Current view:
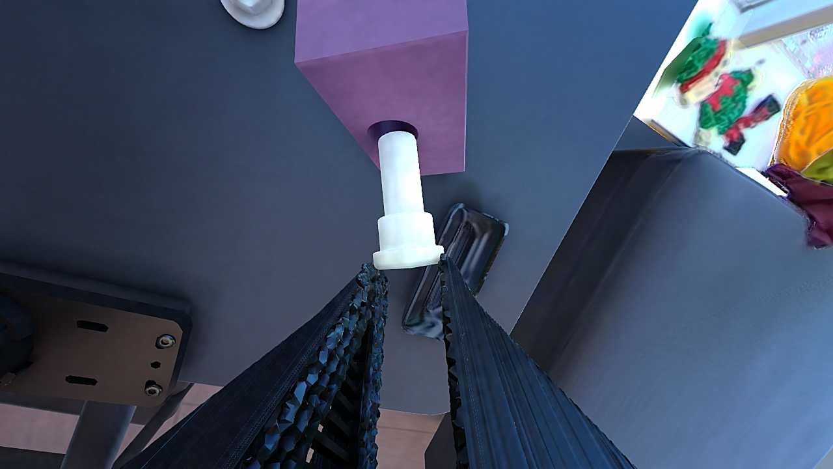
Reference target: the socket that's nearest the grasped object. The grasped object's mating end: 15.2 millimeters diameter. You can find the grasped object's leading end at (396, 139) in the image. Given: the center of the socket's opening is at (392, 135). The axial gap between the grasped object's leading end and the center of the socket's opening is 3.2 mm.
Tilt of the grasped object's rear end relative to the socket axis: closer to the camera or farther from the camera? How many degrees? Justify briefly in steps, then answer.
If it were straight, the grasped object would be seen about 61° from end-on
It's seen about 62° from end-on
Its rear end leans 62 - 61 = 1° farther from the camera, so its leading end points closer to the camera
Answer: 1° farther

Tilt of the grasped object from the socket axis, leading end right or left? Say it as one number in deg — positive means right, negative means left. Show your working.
Leading end at (396, 139)
50 mm back along its center line: (409, 264)
If it were straight, that would be at (399, 265)
The difference has a component of 10.6 px right
At about 2.67 px/mm, that's 10.6 / 2.67 = 4.0 mm
Its rear end leans asin(4.0 / 50) = 5° that way, so its leading end points left
Answer: -5

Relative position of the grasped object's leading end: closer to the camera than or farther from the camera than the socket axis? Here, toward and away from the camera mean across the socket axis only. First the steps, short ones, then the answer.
Leading end at (396, 139), socket at (392, 135)
Gap along the axis ≈ 3.2 mm
Pushed straight in, it lands at (396, 132)
Its miss has a component of 2.9 px closer to the camera
Scale that way ≈ 1.35 px/mm
Offset = 2.9 / 1.35 = 2.1 mm
Answer: Closer

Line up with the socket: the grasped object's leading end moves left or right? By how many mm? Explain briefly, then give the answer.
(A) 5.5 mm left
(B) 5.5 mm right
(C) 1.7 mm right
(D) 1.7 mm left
Leading end at (396, 139), socket at (392, 135)
Gap along the axis ≈ 3.2 mm
Pushed straight in, it lands at (396, 132)
Its miss has a component of 4.1 px right
Scale that way ≈ 2.46 px/mm
Offset = 4.1 / 2.46 = 1.7 mm
Answer: D
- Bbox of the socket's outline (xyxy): [366, 120, 418, 147]
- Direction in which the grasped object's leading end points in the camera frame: [-0.11, -0.99, 0.12]
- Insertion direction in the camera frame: [-0.03, -0.99, 0.15]
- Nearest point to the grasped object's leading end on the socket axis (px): (392, 142)
